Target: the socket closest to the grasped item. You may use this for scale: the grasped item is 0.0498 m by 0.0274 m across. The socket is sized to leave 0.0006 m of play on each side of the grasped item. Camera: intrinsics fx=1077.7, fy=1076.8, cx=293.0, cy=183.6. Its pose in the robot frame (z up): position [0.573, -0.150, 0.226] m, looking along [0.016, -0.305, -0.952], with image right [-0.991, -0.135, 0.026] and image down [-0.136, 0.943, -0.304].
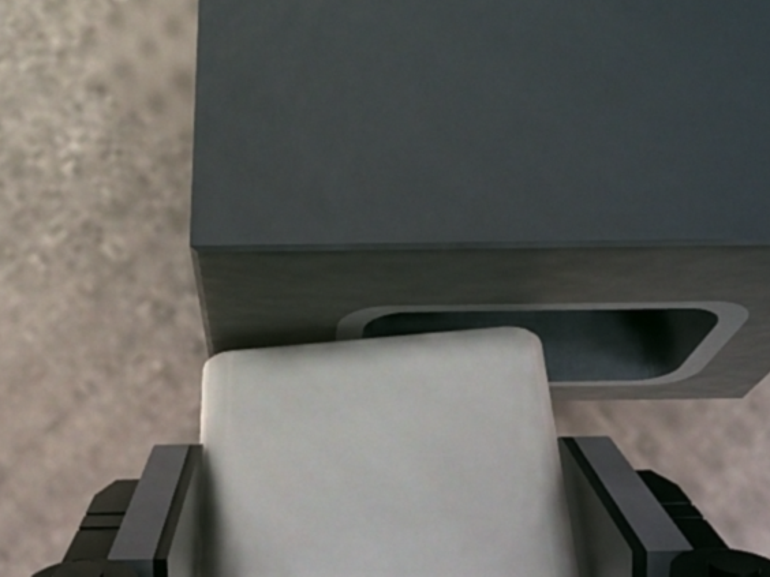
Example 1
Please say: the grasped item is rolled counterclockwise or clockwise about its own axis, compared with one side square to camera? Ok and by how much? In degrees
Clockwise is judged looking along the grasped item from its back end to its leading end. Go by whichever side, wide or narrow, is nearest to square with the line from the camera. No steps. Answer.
5° counterclockwise

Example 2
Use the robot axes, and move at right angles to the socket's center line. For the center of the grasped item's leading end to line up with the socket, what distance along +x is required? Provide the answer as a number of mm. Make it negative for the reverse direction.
-22.6

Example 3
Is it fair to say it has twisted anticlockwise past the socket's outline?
Yes

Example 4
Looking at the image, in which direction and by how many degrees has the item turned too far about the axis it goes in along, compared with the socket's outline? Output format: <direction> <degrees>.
counterclockwise 10

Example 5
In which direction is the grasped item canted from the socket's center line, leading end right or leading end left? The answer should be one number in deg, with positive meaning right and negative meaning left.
0

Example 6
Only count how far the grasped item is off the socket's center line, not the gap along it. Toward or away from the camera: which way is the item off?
Away from the camera

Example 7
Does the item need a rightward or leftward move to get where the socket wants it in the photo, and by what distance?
Rightward, 23.6 mm

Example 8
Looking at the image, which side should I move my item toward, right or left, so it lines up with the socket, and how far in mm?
Right, 23.6 mm

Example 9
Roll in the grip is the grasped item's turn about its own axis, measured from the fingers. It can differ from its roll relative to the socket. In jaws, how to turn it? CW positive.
+8°

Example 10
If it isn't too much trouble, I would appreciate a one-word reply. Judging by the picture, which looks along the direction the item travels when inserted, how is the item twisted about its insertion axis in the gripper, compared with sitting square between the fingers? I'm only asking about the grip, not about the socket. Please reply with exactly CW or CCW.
CCW

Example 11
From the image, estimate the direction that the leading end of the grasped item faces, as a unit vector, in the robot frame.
[0.13, -0.94, -0.31]

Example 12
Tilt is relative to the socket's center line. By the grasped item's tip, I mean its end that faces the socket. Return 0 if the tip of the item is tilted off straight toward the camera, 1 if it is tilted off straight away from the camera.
1

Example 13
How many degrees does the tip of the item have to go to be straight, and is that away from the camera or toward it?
5°, toward the camera

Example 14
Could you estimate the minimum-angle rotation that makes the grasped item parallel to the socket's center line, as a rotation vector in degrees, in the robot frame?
[-5, -1, 0]

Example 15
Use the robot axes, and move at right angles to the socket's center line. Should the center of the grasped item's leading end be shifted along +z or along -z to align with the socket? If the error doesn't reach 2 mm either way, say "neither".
+z

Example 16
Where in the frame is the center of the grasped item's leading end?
(374, 377)

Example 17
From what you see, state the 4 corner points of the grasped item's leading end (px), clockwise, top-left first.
(195, 351), (541, 320), (538, 401), (234, 425)

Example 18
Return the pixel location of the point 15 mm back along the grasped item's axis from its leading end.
(380, 472)

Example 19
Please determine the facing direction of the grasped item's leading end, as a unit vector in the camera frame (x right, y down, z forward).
[-0.01, -0.81, 0.58]

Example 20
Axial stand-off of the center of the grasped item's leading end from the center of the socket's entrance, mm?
2.4 mm

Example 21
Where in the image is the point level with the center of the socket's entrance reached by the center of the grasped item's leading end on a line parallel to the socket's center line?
(374, 362)

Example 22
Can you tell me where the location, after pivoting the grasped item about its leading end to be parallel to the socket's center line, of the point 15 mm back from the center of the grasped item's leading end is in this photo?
(380, 475)

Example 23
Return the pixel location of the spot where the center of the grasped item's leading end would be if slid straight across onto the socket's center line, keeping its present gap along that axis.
(531, 363)
